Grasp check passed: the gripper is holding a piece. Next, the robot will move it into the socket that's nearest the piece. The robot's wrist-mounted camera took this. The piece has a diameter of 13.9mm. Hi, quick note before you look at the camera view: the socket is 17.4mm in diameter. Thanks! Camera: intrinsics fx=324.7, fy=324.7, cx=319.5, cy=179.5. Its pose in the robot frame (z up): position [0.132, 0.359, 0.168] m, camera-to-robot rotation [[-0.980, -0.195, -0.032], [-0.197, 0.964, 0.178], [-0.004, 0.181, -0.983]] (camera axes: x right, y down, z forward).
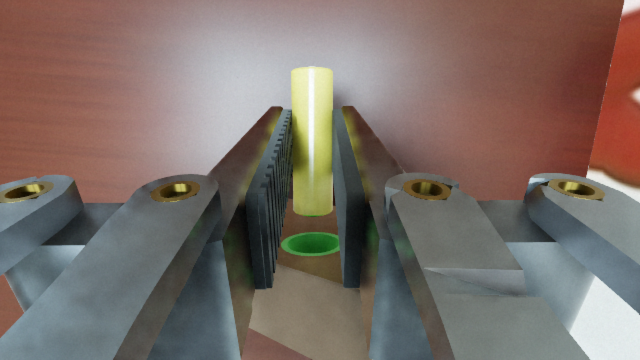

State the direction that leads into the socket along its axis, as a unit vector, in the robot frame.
[-0.22, 0.98, 0.00]
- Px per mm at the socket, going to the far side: 1.1
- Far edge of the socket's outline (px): [313, 233]
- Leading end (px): [313, 215]

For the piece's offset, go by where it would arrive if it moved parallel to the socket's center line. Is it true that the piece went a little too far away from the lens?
Yes

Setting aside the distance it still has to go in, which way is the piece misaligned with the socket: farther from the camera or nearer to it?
Farther
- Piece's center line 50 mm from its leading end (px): [312, 69]

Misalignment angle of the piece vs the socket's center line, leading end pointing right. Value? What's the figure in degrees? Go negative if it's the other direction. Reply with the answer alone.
-1

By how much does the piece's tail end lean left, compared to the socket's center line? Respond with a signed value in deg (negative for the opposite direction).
-1

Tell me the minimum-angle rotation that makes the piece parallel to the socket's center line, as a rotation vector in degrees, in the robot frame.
[0, 0, 1]
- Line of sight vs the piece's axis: 74°

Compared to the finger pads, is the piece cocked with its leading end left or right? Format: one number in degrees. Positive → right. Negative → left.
0
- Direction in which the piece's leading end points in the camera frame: [0.00, 0.98, 0.17]

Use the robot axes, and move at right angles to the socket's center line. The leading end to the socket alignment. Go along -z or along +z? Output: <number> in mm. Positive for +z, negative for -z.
9.3
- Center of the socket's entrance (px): [313, 242]
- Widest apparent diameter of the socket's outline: 52 px
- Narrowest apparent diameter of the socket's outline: 19 px
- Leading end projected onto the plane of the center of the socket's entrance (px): [313, 233]
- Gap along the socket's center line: 6.9 mm

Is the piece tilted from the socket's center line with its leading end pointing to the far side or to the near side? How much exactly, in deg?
0°
